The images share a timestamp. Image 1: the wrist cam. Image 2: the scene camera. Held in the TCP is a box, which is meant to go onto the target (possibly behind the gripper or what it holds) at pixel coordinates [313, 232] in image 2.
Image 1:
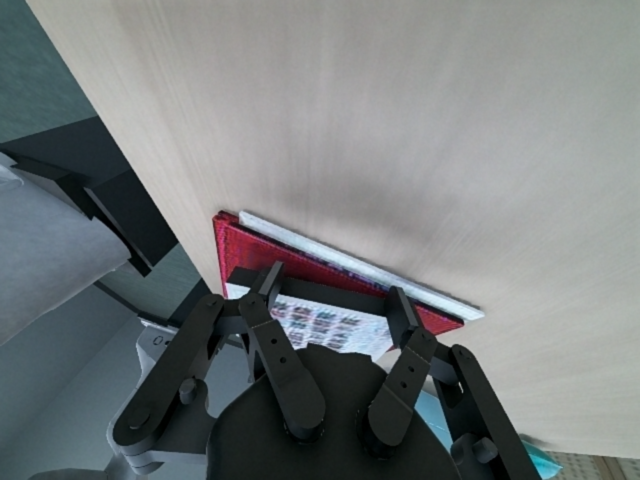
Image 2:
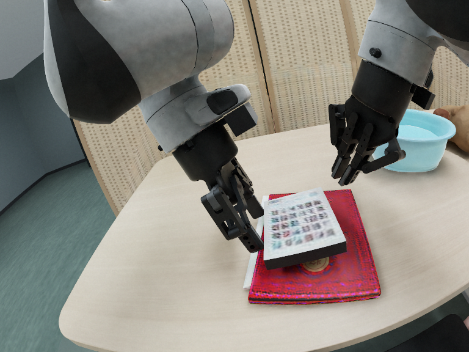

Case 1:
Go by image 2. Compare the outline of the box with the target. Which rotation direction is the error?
Counterclockwise

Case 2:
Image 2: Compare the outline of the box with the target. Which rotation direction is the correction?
Clockwise

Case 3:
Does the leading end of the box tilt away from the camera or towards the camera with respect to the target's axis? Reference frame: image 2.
towards
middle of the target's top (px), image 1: (315, 308)
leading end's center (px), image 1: (313, 314)
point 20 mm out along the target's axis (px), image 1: (309, 325)
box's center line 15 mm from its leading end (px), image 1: (311, 329)
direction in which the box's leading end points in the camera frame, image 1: [0.13, -0.65, 0.75]
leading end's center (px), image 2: (300, 227)
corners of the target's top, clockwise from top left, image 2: (269, 194), (350, 187), (382, 294), (246, 299)
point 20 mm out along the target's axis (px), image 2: (313, 222)
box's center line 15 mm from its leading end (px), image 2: (298, 218)
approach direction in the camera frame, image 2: [0.22, 0.87, 0.44]
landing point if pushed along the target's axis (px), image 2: (301, 234)
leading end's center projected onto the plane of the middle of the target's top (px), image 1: (318, 300)

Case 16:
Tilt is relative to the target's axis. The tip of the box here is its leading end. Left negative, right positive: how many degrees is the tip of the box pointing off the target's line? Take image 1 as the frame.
-7°

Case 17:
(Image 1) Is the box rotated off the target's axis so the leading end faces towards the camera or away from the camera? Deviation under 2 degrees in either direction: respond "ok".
away

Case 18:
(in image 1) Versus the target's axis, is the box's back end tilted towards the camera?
yes
